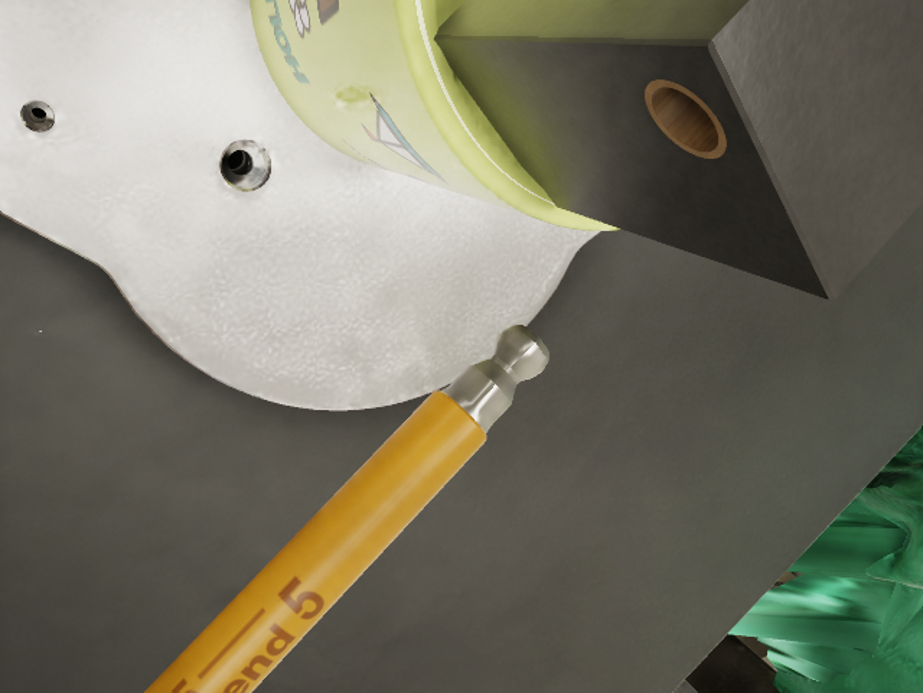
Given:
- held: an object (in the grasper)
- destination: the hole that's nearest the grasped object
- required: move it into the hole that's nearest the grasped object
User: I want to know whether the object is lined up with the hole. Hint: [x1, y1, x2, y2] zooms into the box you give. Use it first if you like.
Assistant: [190, 40, 730, 580]
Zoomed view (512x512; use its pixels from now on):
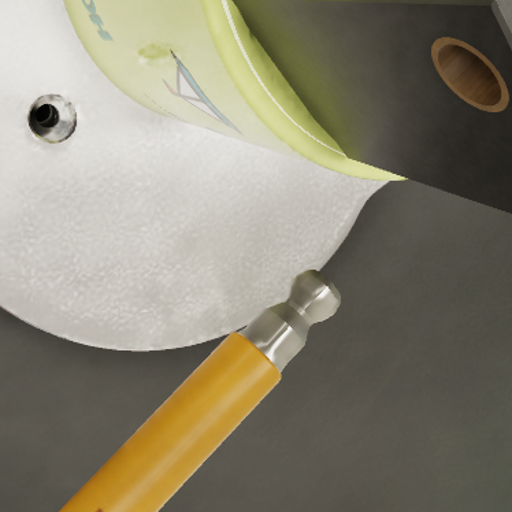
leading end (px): (325, 282)
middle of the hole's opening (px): (468, 75)
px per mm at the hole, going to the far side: 4.6
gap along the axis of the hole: 25 mm
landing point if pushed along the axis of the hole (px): (470, 127)

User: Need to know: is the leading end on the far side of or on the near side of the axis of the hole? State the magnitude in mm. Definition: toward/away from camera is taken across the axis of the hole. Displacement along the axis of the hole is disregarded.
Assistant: far side, 9 mm

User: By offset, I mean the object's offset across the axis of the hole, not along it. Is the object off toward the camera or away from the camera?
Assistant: away from the camera

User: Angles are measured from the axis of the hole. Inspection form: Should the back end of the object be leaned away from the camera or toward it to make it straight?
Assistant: The back end should be leaned 5° away from the camera.

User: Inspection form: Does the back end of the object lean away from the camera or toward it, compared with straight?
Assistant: The back end leans 5° toward the camera.
